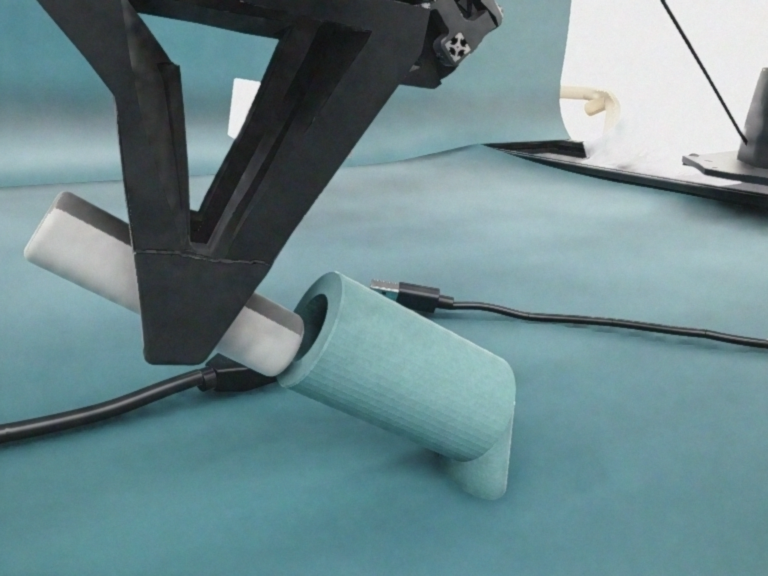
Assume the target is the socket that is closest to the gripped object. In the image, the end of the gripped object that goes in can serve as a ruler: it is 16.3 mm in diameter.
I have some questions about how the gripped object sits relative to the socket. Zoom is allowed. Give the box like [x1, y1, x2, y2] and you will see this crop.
[0, 150, 410, 560]
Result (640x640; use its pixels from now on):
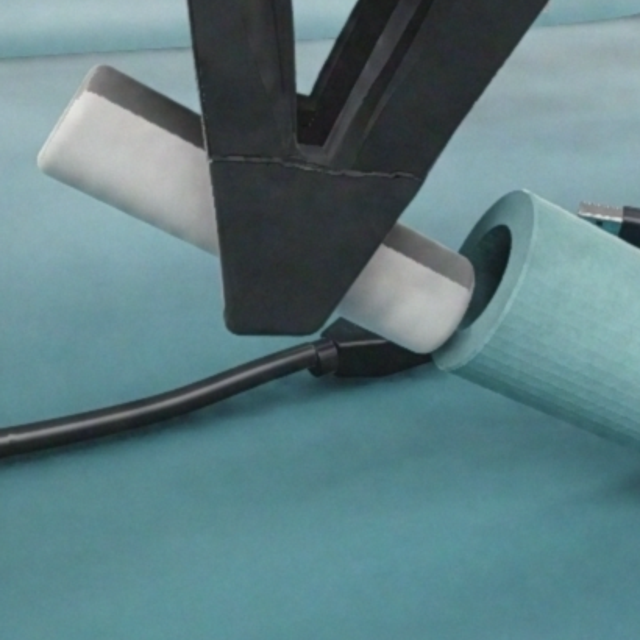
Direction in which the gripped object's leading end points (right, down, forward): [0.77, 0.46, 0.44]
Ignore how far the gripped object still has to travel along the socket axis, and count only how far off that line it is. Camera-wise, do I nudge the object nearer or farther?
nearer
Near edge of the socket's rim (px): [499, 284]
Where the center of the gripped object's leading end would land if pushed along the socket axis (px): [456, 312]
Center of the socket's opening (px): [479, 276]
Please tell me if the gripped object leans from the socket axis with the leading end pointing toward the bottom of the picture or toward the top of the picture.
Down
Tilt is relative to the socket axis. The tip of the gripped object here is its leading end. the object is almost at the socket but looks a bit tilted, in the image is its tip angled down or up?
its tip is angled down.
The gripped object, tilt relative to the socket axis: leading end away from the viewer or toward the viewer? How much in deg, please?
2° away
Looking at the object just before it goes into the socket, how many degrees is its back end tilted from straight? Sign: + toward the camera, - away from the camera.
+2°
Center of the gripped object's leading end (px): [448, 308]
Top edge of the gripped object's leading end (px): [473, 262]
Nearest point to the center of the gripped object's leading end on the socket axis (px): [472, 273]
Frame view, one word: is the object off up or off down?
down
